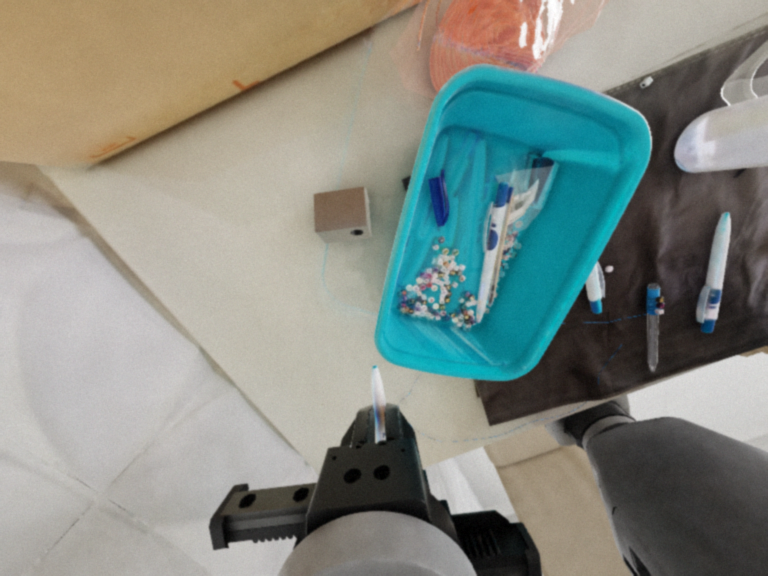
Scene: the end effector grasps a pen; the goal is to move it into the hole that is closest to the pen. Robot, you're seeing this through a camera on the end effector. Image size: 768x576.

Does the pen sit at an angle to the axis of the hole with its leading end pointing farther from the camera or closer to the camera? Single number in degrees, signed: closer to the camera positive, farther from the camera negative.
13
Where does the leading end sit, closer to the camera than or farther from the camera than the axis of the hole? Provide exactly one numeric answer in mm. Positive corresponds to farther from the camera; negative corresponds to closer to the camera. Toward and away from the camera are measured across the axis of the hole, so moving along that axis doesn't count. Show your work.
Leading end at [374, 365], hole at [357, 232]
Gap along the axis ≈ 99.7 mm
Pushed straight in, it lands at [364, 235]
Its miss has a component of 3.4 px farther from the camera
Scale that way ≈ 0.55 px/mm
Offset = 3.4 / 0.55 = 6.2 mm
=> 6.2
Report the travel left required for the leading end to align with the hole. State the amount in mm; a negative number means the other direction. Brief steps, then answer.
Leading end at [374, 365], hole at [357, 232]
Gap along the axis ≈ 99.7 mm
Pushed straight in, it lands at [364, 235]
Its miss has a component of 7.4 px right
Scale that way ≈ 1.27 px/mm
Offset = 7.4 / 1.27 = 5.8 mm
=> 5.8
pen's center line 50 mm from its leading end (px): [382, 433]
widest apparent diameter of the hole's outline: 13 px
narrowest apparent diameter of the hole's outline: 6 px
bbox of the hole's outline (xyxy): [350, 229, 363, 235]
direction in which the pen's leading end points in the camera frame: [-0.11, -0.99, -0.03]
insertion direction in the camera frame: [-0.09, -0.98, 0.20]
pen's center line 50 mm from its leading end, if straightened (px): [380, 443]
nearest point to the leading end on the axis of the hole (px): [366, 367]
